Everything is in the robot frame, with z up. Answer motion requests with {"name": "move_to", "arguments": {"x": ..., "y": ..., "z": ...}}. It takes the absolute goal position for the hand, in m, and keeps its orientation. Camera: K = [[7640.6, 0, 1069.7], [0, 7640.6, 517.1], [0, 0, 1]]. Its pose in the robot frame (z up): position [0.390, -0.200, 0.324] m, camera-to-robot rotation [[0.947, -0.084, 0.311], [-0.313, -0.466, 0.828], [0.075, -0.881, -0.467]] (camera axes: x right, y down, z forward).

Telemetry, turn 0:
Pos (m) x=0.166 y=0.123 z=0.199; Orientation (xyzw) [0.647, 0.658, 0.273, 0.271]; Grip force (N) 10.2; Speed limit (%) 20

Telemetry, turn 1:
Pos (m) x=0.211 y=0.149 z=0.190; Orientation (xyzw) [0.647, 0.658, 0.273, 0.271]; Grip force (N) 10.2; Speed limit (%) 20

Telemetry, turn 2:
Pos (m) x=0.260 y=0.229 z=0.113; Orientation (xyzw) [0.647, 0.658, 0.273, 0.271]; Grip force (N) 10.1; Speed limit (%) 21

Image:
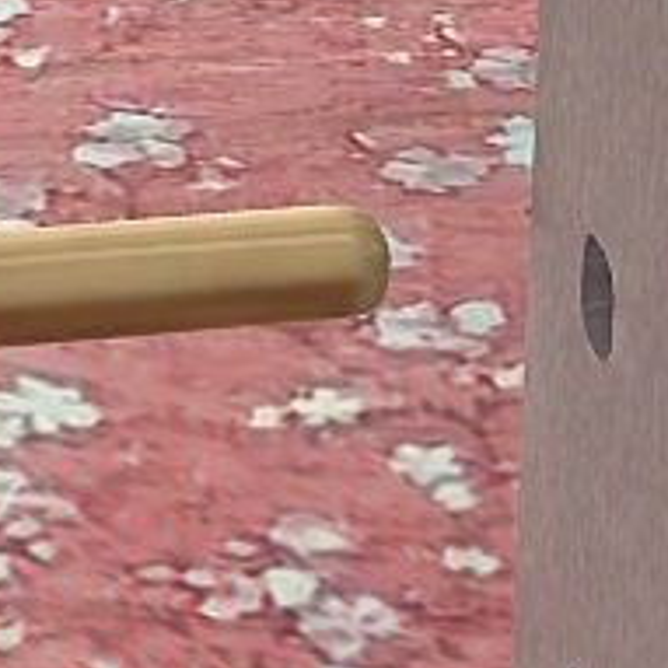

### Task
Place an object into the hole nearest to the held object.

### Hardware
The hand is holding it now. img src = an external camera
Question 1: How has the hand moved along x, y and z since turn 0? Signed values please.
x=0.094 y=0.106 z=-0.086
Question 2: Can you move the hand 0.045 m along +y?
{"name": "move_to", "arguments": {"x": 0.260, "y": 0.274, "z": 0.113}}
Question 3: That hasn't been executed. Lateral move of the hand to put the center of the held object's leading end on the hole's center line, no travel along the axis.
{"name": "move_to", "arguments": {"x": 0.260, "y": 0.229, "z": 0.109}}
